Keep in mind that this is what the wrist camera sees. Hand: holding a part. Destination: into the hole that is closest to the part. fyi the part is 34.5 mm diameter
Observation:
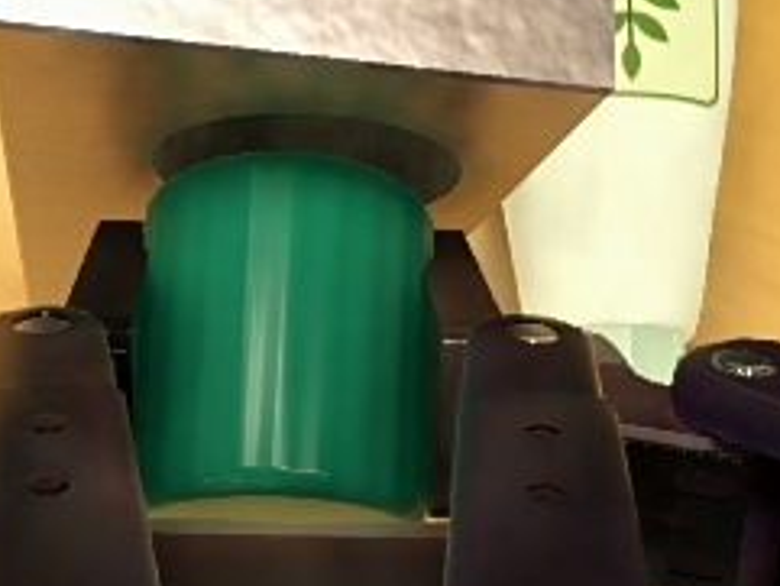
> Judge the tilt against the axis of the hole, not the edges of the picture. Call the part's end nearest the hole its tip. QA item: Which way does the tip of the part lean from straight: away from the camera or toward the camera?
The tip leans 9° away from the camera.
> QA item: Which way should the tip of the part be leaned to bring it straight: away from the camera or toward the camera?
The tip should be leaned 9° toward the camera.
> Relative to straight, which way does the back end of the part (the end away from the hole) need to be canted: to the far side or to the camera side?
Far side
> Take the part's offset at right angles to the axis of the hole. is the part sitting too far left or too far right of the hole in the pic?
too far left
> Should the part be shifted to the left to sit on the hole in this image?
No
